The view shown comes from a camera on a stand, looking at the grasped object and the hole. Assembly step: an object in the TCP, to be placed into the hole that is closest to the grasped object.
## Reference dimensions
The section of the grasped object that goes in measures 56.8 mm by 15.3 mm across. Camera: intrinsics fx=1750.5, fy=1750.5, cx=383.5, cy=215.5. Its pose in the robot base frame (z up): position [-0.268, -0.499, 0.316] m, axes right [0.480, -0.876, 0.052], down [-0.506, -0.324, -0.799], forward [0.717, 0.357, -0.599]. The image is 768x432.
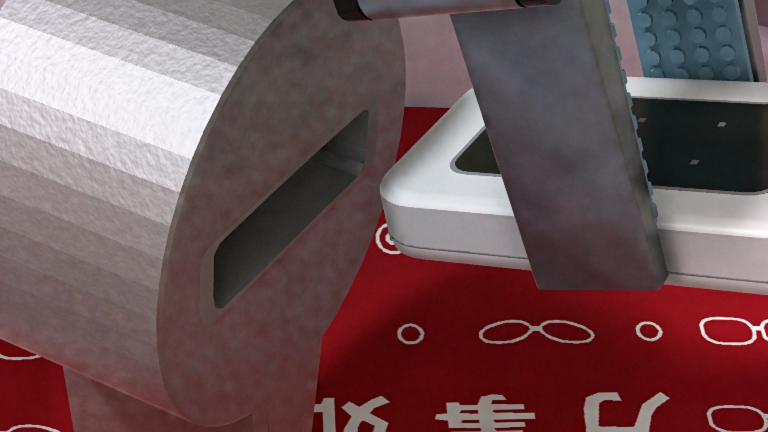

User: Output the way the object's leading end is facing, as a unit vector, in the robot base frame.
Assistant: [-0.02, 0.96, -0.28]
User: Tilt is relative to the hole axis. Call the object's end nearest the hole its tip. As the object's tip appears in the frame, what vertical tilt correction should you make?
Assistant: Tip tilted up
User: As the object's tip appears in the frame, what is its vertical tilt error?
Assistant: Tip tilted down
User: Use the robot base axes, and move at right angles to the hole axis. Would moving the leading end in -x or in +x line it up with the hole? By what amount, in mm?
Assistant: 29.8 mm -x
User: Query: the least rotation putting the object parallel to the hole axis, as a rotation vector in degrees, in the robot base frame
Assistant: [16, 0, -1]
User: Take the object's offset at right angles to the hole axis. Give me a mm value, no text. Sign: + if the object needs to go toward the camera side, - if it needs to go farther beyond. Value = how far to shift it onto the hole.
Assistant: 23.9
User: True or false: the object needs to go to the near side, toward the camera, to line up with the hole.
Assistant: True
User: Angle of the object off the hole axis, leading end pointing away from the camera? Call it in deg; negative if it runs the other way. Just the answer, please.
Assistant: 9.7
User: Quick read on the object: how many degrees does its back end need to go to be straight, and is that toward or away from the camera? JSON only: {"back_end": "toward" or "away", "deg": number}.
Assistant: {"back_end": "away", "deg": 9.7}
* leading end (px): (430, 158)
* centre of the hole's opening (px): (295, 205)
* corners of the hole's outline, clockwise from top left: (213, 247), (369, 103), (365, 168), (213, 317)
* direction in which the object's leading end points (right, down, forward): [-0.86, -0.08, 0.50]
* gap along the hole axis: 14.0 mm
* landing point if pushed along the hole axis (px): (369, 136)
